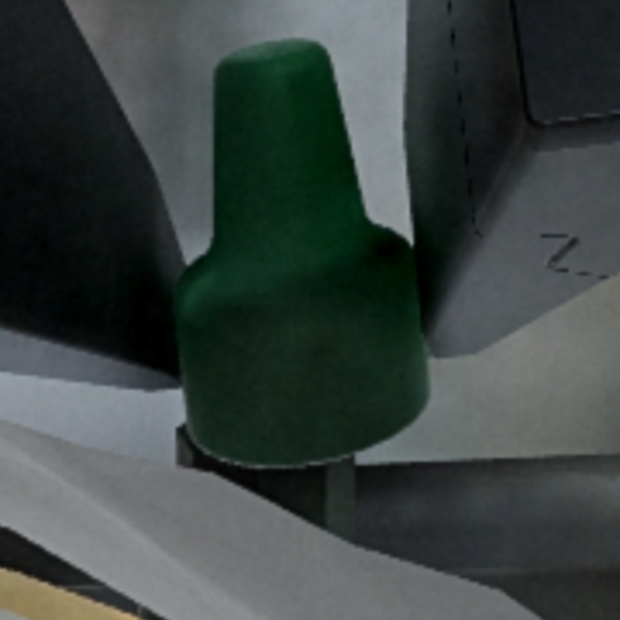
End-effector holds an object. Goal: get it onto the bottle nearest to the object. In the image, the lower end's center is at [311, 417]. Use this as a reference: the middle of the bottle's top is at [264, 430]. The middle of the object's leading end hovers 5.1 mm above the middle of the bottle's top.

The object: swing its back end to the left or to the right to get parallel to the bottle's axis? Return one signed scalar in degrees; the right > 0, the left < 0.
9.1
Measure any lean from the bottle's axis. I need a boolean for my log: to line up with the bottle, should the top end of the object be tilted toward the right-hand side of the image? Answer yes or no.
yes
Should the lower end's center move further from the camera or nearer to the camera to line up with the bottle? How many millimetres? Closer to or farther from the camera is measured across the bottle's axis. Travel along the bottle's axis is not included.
9 mm further
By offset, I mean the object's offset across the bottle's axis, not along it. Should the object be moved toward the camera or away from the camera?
away from the camera
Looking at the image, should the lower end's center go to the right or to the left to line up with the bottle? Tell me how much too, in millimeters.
4 mm left
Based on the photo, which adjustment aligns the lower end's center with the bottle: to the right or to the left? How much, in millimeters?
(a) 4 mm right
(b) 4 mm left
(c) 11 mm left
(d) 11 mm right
b
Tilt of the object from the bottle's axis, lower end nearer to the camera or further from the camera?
further
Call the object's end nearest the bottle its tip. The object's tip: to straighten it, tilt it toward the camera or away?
Toward, by 1.8°.
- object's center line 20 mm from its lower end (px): [273, 186]
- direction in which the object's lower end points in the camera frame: [0.16, 0.91, 0.37]
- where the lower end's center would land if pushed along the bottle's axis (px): [310, 473]
